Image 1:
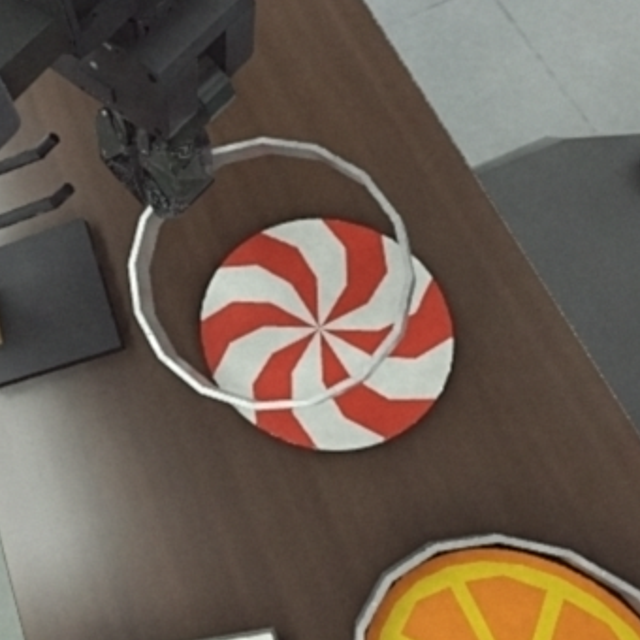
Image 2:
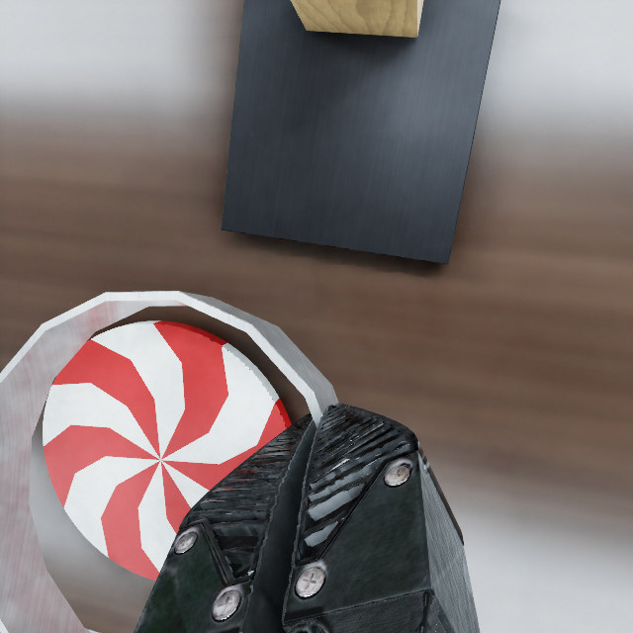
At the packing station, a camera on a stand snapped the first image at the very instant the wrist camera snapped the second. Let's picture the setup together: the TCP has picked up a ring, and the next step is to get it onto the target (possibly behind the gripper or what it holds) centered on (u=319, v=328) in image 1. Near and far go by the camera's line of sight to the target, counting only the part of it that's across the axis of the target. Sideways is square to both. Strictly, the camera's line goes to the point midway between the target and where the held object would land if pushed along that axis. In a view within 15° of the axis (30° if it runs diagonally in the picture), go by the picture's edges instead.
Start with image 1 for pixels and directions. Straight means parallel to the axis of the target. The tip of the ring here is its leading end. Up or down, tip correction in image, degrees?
Down 7°
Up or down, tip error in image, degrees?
Up 7°
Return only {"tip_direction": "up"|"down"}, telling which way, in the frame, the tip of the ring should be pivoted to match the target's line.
{"tip_direction": "down"}
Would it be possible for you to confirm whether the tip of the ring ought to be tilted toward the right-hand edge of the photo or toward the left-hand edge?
It ought to be tilted toward the left-hand edge.
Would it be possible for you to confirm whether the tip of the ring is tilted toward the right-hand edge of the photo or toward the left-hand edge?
It is tilted toward the right-hand edge.
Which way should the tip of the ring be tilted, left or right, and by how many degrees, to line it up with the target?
Left, 10 degrees
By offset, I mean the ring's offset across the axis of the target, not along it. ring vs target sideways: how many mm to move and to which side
22.4 mm, right
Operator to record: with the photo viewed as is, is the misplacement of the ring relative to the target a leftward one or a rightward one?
Leftward
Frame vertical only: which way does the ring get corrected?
Toward the bottom
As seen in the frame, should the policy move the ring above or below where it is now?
Below
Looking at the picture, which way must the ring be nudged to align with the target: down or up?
Down
